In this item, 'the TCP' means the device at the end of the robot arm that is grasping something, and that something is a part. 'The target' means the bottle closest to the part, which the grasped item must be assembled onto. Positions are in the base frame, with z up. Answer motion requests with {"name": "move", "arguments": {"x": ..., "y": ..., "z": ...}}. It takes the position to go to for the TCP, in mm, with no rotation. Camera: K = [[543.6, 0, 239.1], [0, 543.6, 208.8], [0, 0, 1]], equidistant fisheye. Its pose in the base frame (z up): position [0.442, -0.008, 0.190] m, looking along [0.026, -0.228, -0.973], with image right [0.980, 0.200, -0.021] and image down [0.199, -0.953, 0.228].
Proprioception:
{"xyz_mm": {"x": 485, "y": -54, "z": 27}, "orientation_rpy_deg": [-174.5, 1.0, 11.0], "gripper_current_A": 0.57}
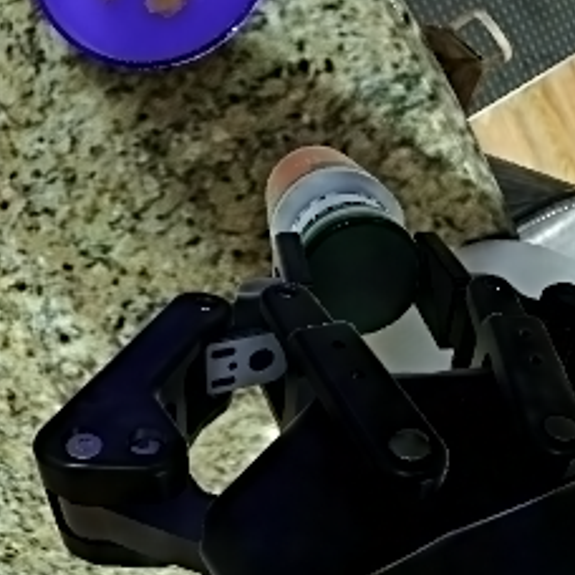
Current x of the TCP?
485

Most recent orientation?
[-174.5, 1.0, 11.0]
